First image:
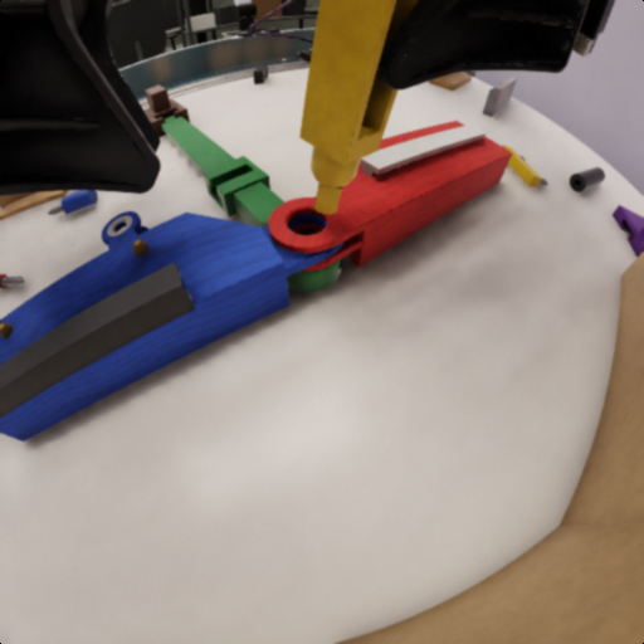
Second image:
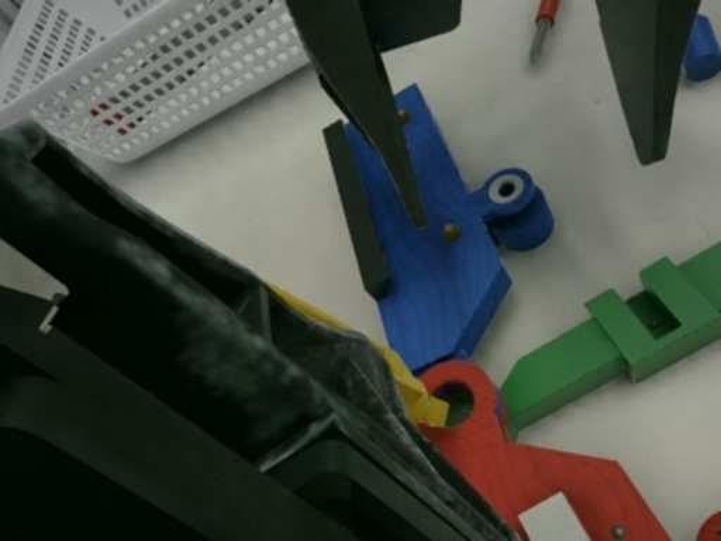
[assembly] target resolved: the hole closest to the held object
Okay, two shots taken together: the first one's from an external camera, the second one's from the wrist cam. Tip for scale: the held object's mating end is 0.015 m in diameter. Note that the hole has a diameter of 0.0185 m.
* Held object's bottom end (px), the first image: (325, 204)
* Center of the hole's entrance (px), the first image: (306, 220)
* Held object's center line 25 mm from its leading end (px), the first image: (336, 157)
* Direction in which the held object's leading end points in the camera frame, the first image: [-0.15, 0.44, 0.89]
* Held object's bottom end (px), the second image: (432, 414)
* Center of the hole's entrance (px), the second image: (450, 402)
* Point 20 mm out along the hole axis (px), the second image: (429, 383)
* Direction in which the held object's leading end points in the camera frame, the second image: [0.56, 0.38, 0.73]
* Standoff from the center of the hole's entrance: 10 mm
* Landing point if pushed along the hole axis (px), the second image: (442, 423)
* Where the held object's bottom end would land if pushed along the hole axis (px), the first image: (325, 222)
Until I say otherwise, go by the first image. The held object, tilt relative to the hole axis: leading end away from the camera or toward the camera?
Away
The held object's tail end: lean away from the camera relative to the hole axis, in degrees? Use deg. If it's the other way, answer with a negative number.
-4
